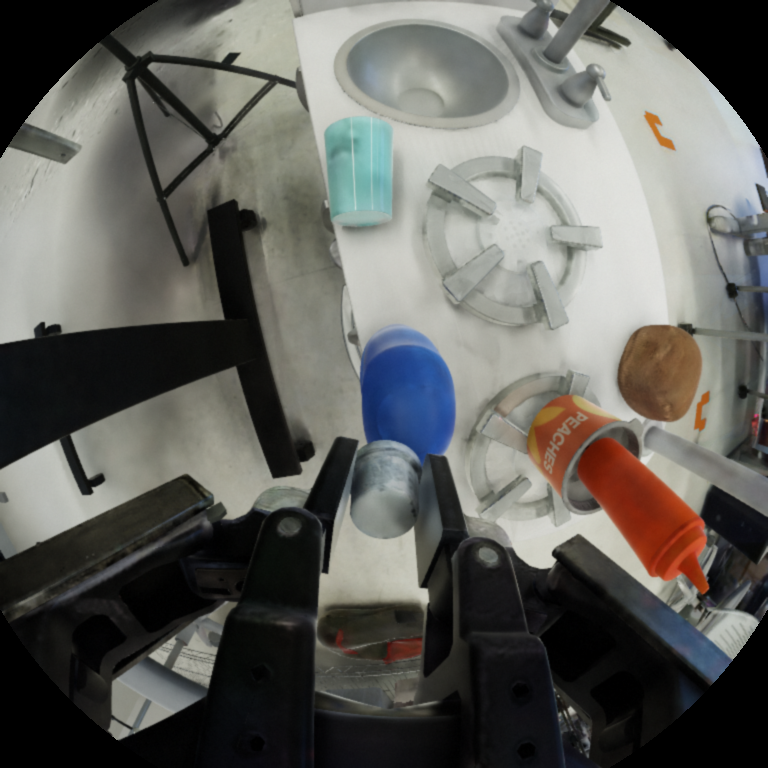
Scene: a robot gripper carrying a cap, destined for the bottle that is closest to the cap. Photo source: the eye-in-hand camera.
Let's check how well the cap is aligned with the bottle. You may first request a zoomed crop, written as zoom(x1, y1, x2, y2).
zoom(320, 390, 460, 530)
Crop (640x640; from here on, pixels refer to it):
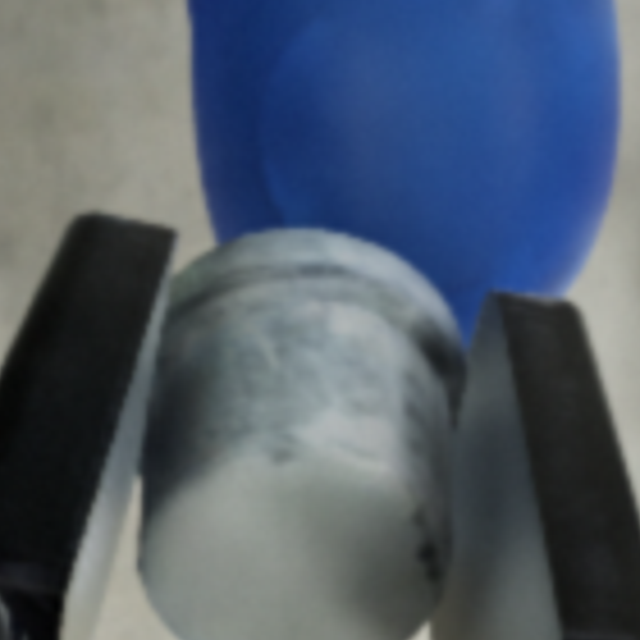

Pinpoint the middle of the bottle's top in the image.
[429, 208]

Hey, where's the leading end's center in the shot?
[298, 377]

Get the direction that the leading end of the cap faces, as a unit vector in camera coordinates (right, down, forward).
[0.02, -0.23, 0.97]

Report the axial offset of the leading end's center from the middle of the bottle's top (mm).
9.9 mm

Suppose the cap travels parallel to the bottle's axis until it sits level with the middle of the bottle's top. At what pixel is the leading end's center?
[297, 321]

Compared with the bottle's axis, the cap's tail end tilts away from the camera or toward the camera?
Away

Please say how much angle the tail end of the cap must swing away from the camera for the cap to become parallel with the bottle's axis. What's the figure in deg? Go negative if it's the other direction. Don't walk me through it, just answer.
-2

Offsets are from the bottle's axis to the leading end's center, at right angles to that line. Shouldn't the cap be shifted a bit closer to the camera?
Yes

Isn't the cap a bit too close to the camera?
No
